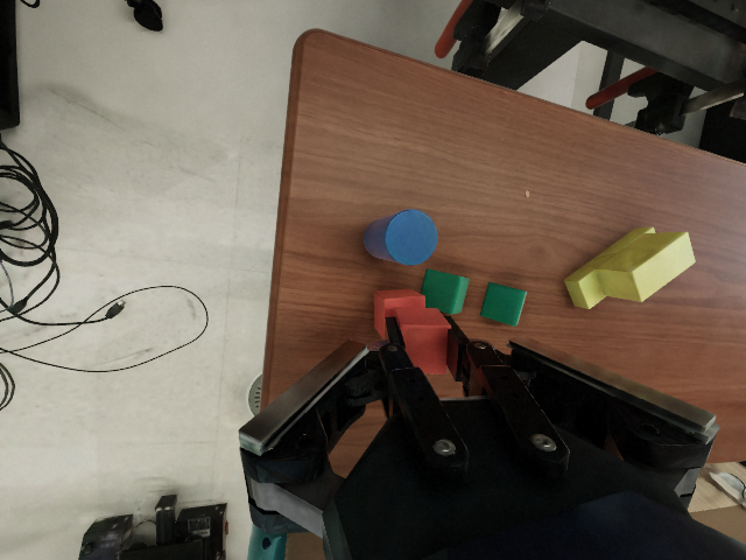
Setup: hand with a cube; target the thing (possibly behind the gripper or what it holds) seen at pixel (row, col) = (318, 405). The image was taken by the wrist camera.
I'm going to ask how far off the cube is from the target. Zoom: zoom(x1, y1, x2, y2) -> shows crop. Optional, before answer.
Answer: zoom(350, 270, 470, 390)
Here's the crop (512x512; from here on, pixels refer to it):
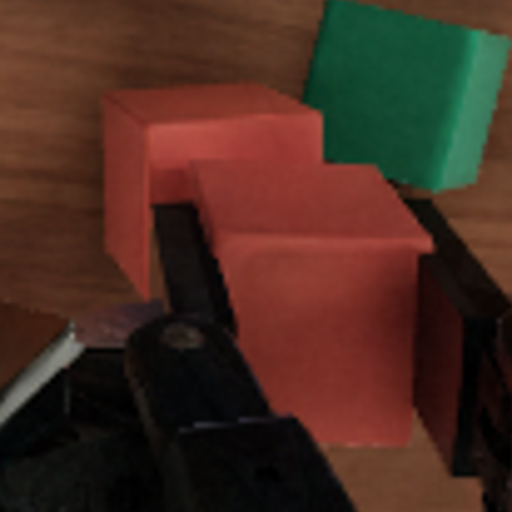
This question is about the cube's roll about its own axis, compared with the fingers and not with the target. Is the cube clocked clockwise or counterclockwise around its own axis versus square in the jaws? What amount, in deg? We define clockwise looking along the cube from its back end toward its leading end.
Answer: clockwise, 4°
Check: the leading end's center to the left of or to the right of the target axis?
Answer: right
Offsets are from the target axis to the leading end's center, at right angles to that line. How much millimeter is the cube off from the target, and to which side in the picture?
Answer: 4.0 mm to the right
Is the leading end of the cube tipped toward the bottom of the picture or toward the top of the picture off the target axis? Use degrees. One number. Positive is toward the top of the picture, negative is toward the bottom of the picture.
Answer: 5
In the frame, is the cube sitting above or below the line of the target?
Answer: Below
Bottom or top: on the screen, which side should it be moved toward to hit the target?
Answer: top
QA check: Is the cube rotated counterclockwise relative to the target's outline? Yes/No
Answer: No
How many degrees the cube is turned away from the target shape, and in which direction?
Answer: 4° clockwise
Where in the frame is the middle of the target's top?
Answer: (236,209)
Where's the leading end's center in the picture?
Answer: (273,251)
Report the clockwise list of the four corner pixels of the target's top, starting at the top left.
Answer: (144,124), (324,110), (323,290), (148,310)
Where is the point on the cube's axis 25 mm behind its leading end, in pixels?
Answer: (306,326)
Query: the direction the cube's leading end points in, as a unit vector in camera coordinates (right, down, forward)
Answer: [-0.03, -0.23, 0.97]
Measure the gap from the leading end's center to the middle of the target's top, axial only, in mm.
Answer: 5.9 mm
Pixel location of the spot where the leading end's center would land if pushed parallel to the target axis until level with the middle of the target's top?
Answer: (260,240)
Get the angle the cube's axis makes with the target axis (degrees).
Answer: 12°
